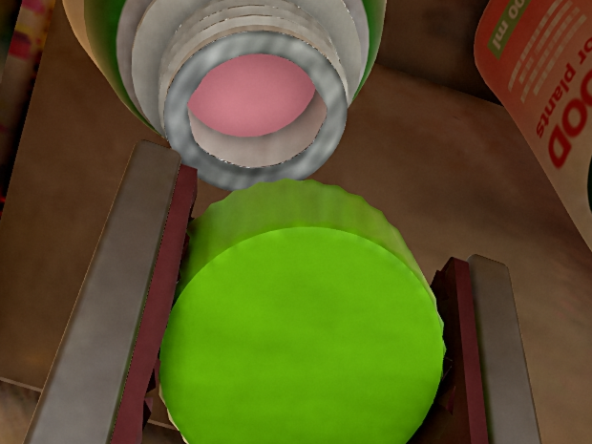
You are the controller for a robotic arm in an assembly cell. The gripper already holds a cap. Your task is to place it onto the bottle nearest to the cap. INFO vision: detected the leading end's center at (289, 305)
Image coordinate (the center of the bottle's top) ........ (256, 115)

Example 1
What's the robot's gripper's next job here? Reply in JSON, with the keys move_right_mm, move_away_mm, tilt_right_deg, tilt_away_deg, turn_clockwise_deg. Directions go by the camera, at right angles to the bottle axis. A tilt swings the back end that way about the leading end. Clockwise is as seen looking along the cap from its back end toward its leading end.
{"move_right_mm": 0.1, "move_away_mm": -11.1, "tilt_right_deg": -1, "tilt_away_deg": 18, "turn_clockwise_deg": 0}
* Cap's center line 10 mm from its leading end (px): (297, 339)
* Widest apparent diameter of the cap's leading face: 264 px
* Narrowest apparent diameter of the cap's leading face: 245 px
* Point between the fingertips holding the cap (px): (302, 258)
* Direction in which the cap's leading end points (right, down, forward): [-0.09, -0.25, 0.96]
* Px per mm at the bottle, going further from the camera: 6.4
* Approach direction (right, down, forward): [-0.12, -0.53, 0.84]
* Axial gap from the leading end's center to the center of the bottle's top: 27.6 mm
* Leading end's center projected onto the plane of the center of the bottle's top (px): (267, 183)
